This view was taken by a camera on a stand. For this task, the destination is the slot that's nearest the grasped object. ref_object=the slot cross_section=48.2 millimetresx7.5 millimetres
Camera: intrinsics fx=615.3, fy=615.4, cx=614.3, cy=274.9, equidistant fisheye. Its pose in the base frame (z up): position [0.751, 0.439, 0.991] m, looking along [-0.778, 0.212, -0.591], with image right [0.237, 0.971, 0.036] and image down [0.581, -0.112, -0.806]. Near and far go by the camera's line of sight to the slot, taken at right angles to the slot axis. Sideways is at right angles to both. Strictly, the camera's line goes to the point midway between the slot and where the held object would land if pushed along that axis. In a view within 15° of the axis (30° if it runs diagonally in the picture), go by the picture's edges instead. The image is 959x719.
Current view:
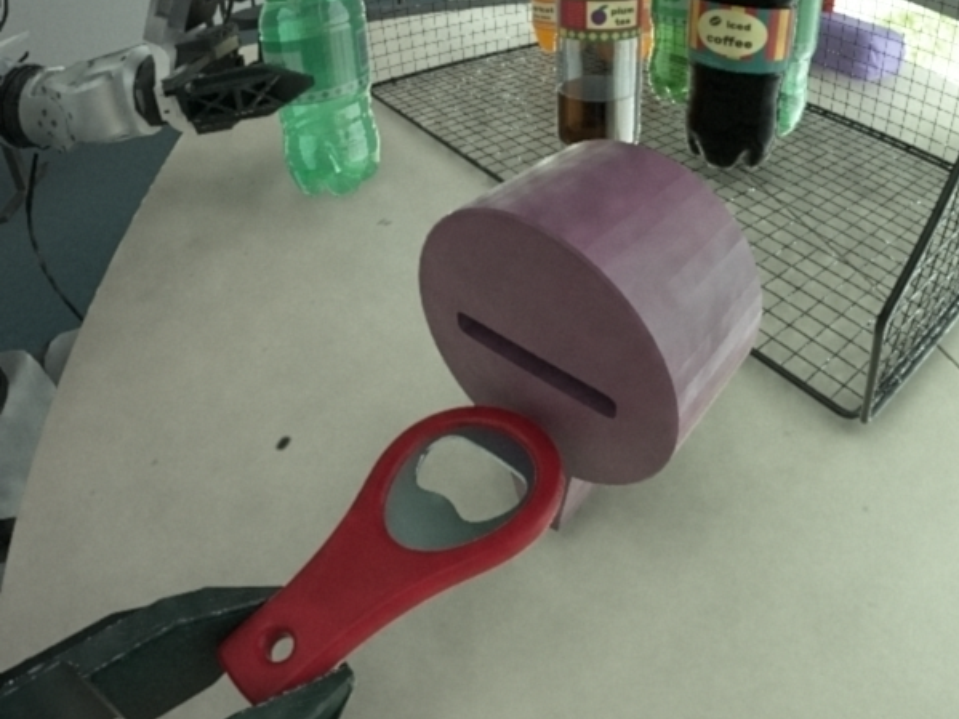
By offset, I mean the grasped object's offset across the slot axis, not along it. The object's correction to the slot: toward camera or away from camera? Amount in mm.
Toward camera, 19.0 mm.
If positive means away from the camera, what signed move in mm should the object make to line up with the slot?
-19.0 mm
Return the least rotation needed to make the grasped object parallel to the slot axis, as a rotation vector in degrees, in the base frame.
[-1, -1, 1]
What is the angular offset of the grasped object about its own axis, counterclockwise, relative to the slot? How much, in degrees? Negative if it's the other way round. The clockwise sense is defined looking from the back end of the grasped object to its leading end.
6
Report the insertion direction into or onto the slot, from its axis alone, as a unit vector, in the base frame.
[-0.68, 0.74, 0.00]
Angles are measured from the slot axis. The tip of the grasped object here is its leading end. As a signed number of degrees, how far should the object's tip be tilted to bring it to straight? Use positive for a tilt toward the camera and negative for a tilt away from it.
-2°
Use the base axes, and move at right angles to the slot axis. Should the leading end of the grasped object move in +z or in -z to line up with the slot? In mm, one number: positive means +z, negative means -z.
21.6
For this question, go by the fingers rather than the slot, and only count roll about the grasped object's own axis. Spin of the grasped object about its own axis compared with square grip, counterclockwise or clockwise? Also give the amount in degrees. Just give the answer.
6° counterclockwise
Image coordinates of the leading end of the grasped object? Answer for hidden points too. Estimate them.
[529, 421]
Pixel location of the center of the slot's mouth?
[530, 362]
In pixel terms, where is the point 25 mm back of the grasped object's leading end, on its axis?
[462, 484]
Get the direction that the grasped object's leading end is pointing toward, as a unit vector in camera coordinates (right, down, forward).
[0.57, -0.49, 0.66]
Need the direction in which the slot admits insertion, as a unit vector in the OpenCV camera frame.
[0.55, -0.48, 0.68]
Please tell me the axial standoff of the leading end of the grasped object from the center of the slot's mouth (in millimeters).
0.8
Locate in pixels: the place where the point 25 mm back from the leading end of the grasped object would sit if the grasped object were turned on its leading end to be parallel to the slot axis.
[463, 484]
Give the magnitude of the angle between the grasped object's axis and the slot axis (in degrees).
2
